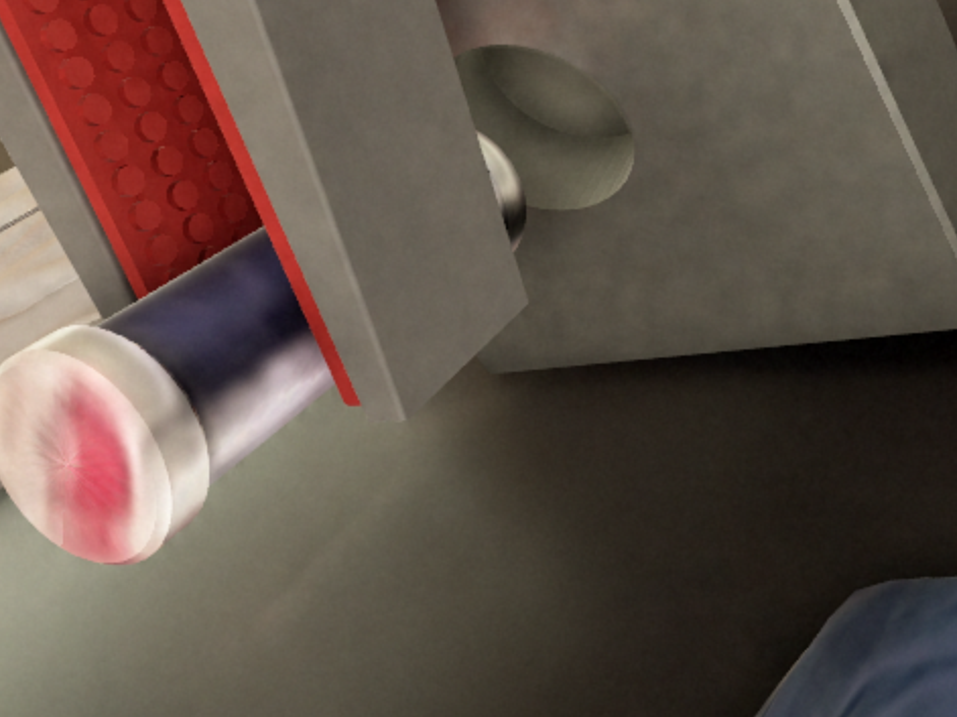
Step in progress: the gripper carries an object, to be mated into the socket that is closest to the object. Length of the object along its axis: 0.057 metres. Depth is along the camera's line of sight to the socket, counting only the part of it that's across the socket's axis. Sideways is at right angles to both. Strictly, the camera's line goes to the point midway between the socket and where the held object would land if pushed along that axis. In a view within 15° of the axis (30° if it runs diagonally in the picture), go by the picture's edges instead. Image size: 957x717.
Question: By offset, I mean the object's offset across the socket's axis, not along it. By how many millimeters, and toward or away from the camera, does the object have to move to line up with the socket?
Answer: 13.1 mm toward the camera.

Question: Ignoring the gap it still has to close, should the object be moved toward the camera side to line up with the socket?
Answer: Yes

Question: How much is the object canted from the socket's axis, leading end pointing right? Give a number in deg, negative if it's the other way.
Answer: 18.0

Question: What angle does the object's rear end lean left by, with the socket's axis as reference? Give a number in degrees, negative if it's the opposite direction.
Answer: 18.0

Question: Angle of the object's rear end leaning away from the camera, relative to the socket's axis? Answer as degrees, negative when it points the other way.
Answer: -13.9

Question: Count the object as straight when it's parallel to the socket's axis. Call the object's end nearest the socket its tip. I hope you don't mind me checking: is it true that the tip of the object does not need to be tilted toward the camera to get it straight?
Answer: No

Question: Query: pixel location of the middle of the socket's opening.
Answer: (529, 131)

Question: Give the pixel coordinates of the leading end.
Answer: (453, 197)

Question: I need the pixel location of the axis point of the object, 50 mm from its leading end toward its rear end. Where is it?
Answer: (117, 372)

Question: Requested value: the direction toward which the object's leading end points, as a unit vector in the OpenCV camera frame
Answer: [0.44, -0.29, 0.85]

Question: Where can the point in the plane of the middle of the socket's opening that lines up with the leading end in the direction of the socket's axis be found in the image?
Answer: (468, 174)
